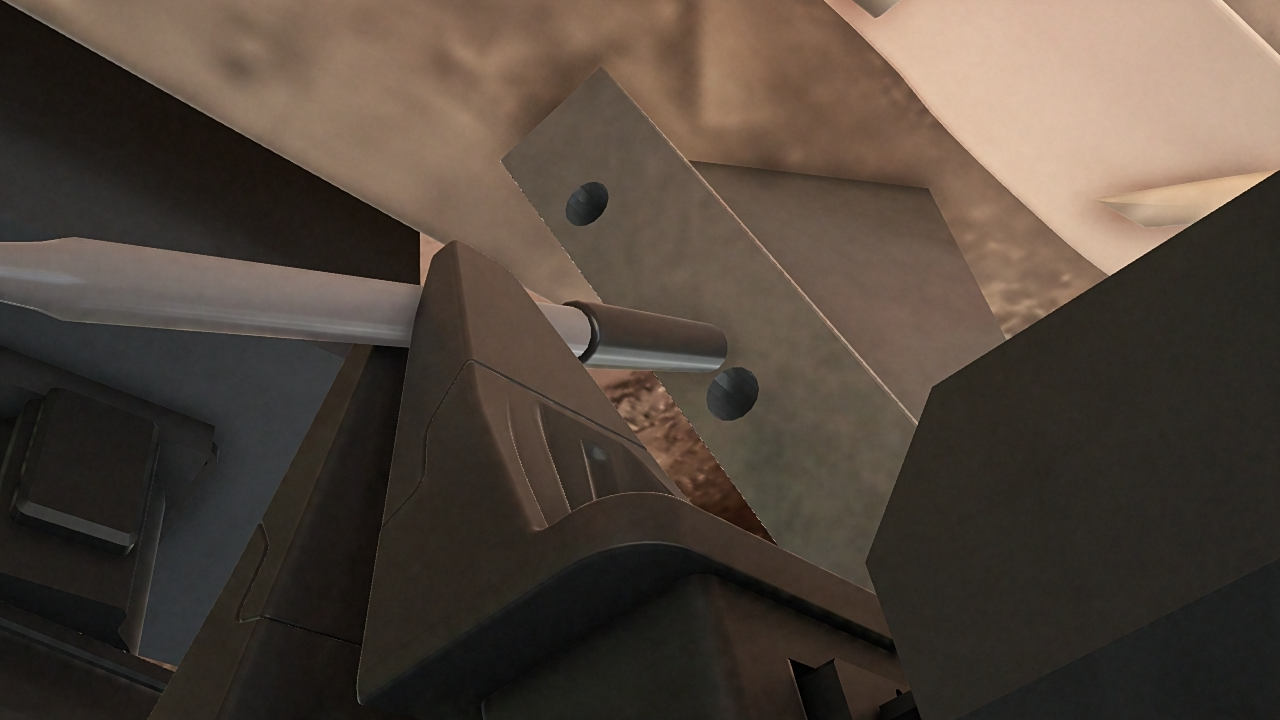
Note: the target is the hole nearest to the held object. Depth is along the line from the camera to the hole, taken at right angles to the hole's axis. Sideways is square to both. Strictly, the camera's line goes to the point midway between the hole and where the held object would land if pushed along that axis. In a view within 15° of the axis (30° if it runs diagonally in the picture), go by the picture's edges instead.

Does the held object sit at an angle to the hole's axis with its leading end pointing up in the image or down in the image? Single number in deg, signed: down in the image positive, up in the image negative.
-16
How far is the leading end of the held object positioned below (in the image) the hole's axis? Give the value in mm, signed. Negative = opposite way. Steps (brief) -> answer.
Leading end at (709, 348), hole at (732, 393)
Gap along the axis ≈ 13.1 mm
Pushed straight in, it lands at (742, 377)
Its miss has a component of 18.7 px up in the image
Scale that way ≈ 5.61 px/mm
Offset = 18.7 / 5.61 = 3.3 mm
Answer: -3.3
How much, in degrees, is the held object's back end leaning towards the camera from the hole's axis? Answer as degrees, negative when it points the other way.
13
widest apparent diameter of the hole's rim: 57 px
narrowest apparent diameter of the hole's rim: 47 px
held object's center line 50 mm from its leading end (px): (542, 330)
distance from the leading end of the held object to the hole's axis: 3.4 mm
